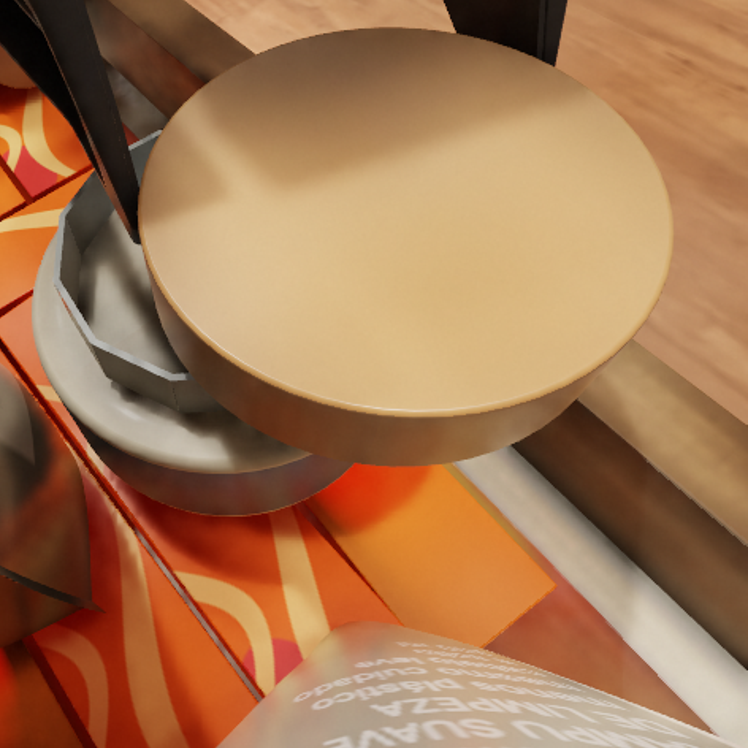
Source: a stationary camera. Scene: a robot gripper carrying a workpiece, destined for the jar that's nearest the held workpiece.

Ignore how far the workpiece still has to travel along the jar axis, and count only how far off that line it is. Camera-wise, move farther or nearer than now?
Farther
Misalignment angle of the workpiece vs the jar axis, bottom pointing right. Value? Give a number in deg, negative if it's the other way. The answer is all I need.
0
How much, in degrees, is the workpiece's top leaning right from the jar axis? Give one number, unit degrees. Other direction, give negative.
0
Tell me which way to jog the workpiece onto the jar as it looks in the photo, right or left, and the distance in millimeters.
Left, 29.4 millimeters
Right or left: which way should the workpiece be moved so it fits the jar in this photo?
left
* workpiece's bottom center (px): [365, 255]
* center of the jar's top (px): [210, 232]
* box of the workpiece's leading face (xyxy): [153, 106, 614, 467]
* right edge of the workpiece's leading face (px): [609, 261]
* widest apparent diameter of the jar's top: 330 px
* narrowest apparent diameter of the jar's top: 257 px
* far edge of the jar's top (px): [223, 118]
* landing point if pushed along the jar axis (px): [357, 288]
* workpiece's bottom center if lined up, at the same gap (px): [206, 199]
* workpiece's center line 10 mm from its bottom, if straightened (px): [373, 220]
